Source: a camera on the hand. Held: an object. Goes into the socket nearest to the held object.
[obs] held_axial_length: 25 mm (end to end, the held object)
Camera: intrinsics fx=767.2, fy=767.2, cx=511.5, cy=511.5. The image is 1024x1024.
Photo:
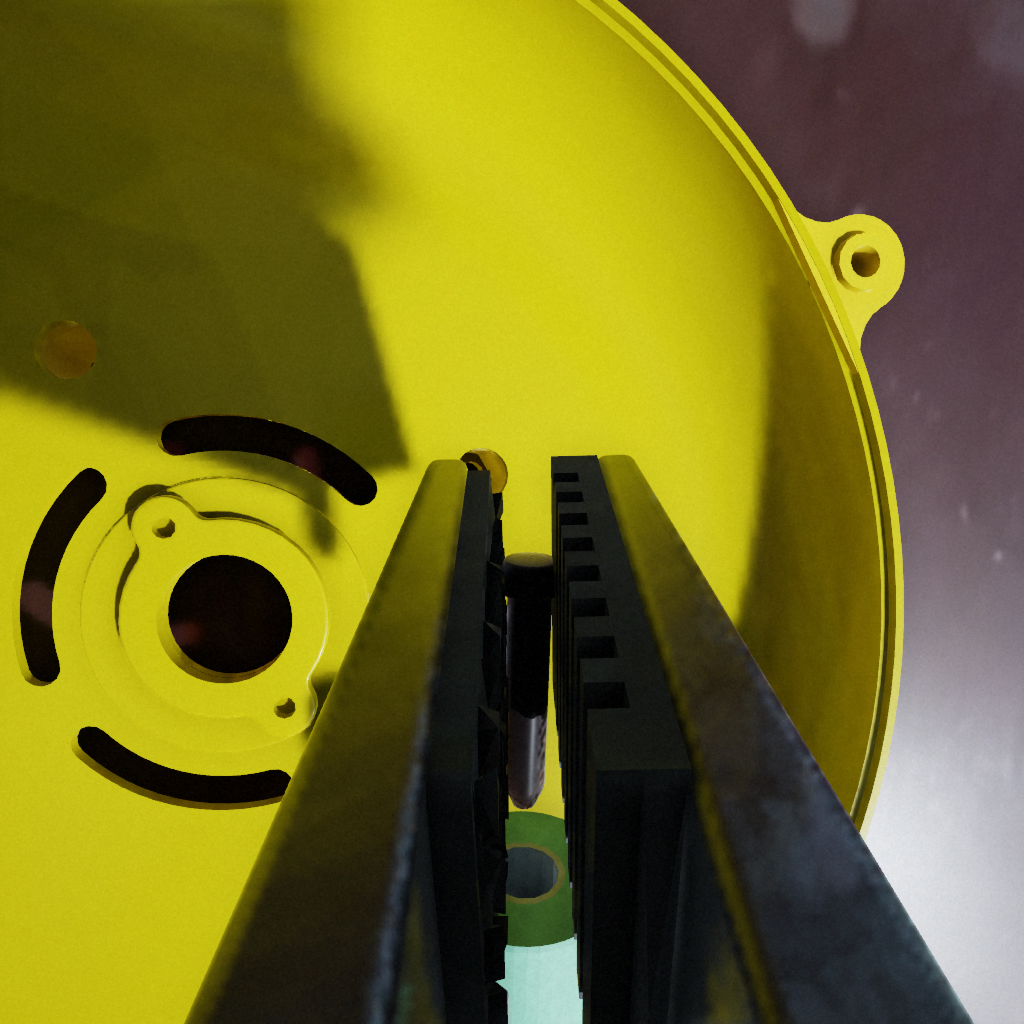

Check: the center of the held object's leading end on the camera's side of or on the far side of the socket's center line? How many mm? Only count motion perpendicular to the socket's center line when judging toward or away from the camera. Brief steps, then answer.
Leading end at x=523, y=803, socket at x=523, y=871
Gap along the axis ≈ 14.2 mm
Pushed straight in, it lands at x=519, y=920
Its miss has a component of 48.7 px towards the camera
Scale that way ≈ 7.3 px/mm
Offset = 48.7 / 7.3 = 6.7 mm
=> Camera's side, 6.7 mm
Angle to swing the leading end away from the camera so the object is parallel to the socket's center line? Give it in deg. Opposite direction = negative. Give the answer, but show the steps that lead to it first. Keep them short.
If it were straight, the object would be seen about 52° from end-on
It's seen about 58° from end-on
Its rear end leans 58 - 52 = 6° away from the camera, so its leading end points towards the camera
=> 6
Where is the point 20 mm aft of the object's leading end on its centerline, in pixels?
x=529, y=605
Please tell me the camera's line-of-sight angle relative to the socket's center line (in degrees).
47°
